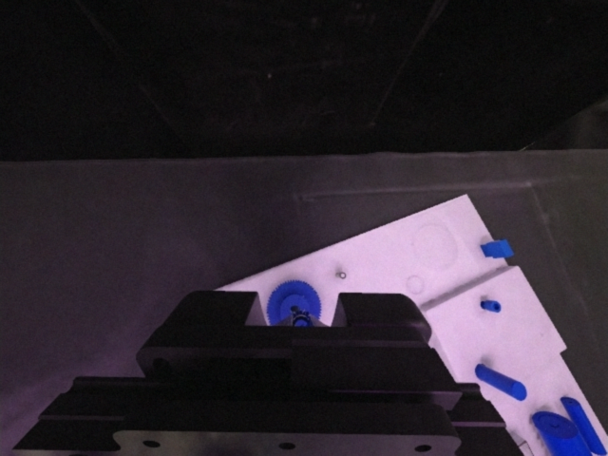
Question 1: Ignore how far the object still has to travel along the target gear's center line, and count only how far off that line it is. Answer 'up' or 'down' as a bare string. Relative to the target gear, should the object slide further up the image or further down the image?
up
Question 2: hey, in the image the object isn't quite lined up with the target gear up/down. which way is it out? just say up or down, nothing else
down
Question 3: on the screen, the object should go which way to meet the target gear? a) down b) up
b
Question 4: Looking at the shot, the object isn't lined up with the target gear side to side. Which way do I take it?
Left
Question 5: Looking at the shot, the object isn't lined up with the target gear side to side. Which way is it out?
Right
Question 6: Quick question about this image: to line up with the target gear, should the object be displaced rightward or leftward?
It should be displaced leftward.
